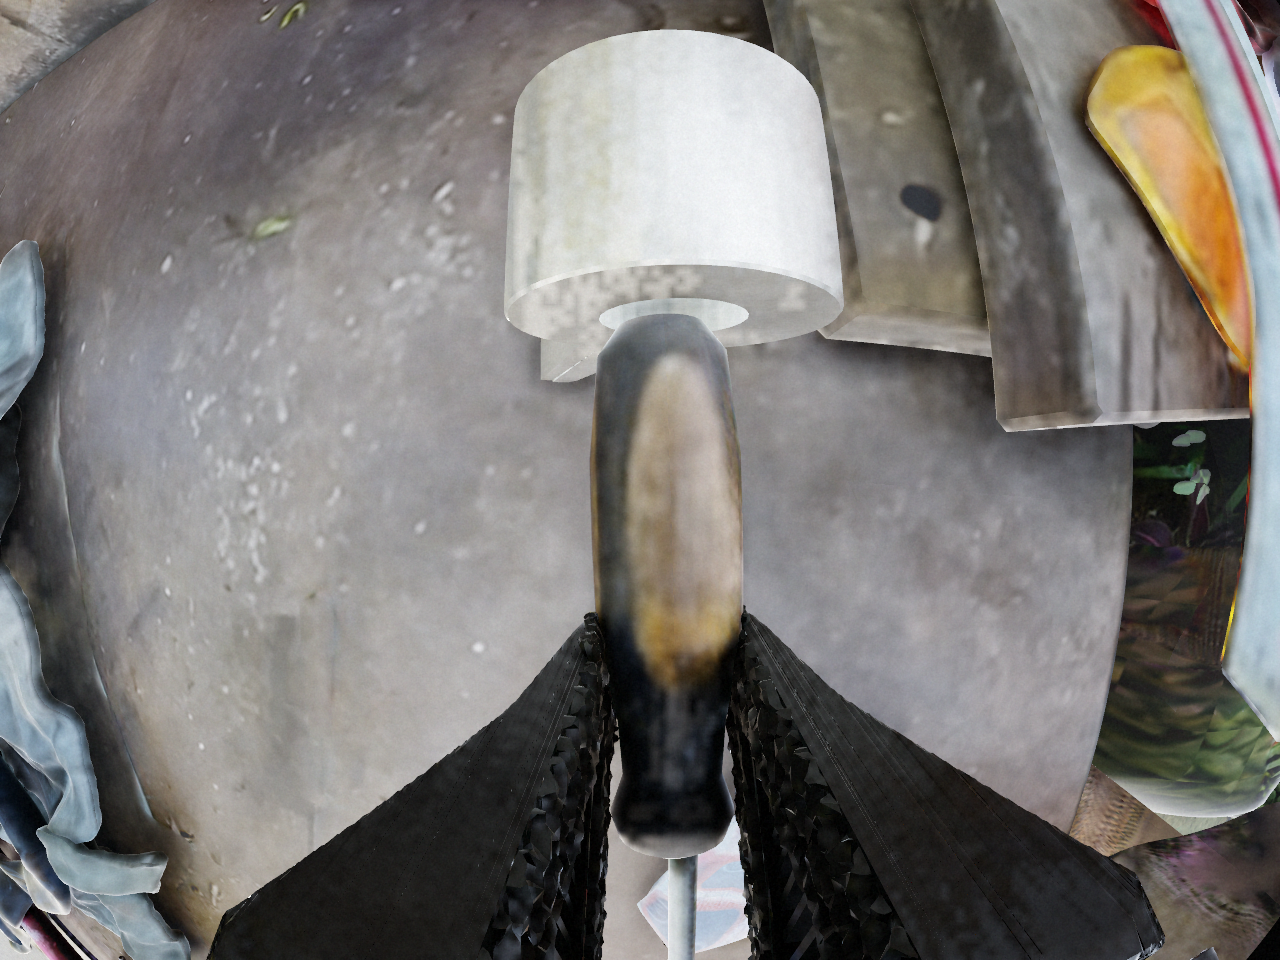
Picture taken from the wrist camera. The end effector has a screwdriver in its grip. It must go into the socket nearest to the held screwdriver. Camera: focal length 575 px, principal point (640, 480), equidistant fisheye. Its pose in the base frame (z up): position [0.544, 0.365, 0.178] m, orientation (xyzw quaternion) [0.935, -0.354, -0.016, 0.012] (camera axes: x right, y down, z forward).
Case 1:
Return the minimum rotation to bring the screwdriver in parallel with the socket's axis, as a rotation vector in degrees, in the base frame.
[5, -4, 0]
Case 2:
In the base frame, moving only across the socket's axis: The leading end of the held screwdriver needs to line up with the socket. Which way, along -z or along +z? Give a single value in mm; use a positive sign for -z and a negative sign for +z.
5.5
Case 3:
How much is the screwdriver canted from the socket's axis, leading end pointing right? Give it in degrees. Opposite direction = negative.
-1
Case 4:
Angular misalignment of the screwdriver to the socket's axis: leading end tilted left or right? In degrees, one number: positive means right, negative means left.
-1
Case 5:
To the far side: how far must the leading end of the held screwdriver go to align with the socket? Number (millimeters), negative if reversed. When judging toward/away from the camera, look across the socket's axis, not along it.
5.5
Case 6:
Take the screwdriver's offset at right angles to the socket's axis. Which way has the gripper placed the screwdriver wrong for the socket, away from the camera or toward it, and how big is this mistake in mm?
Toward the camera, 5.5 mm.
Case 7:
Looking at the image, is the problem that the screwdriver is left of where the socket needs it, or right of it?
It's left of it.
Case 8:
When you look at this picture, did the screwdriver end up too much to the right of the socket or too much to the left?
left
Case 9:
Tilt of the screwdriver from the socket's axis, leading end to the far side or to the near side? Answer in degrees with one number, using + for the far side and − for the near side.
6
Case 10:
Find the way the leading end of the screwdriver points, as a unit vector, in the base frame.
[0.64, 0.76, -0.11]
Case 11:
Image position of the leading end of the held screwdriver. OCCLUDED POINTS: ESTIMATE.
(661, 323)
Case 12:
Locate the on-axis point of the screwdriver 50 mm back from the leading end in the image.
(668, 631)
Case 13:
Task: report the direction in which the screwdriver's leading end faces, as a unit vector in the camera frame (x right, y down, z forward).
[-0.02, -1.00, 0.07]
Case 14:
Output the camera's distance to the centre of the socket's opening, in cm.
10.2 cm
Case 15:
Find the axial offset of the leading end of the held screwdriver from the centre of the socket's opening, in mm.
2.1 mm
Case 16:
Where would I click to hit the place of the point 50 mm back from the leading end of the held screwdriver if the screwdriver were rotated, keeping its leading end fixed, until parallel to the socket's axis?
(665, 623)
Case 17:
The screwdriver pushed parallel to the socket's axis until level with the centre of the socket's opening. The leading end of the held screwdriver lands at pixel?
(661, 310)
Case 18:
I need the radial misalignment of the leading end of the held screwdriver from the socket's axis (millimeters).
6.0 mm
